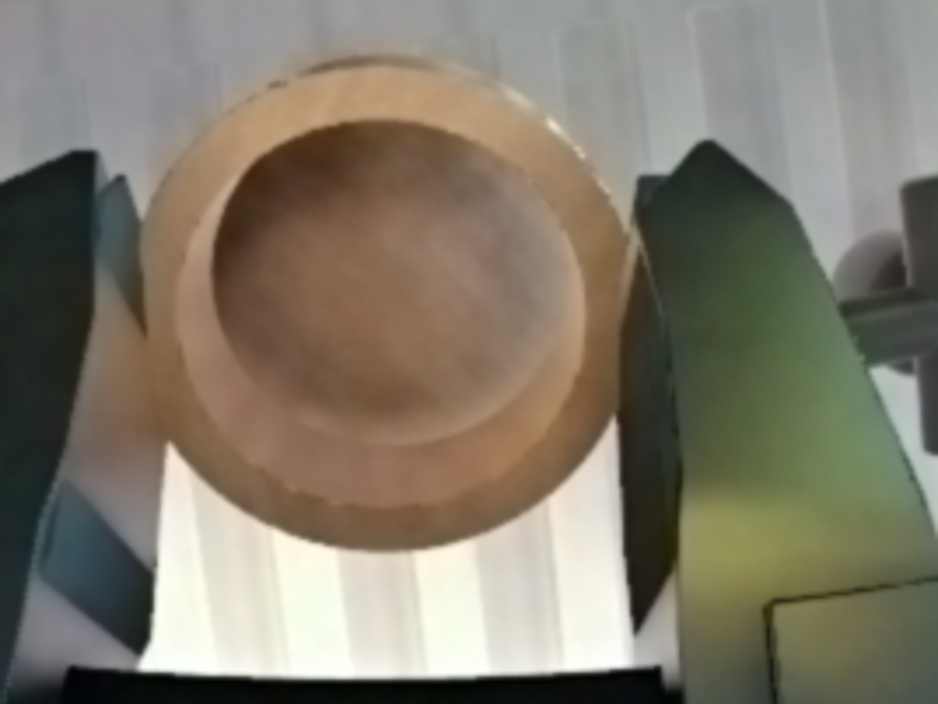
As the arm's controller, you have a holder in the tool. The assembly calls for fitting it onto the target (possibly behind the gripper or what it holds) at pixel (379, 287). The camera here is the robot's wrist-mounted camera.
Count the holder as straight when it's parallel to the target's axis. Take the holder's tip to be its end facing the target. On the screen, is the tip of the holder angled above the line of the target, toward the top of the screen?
Yes
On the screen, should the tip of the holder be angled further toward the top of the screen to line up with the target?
No
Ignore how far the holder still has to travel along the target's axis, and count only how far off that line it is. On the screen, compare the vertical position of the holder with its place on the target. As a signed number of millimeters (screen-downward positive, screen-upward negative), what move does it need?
+1.5 mm
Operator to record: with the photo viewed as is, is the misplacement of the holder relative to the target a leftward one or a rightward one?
Rightward
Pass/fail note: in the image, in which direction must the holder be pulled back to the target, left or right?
Left
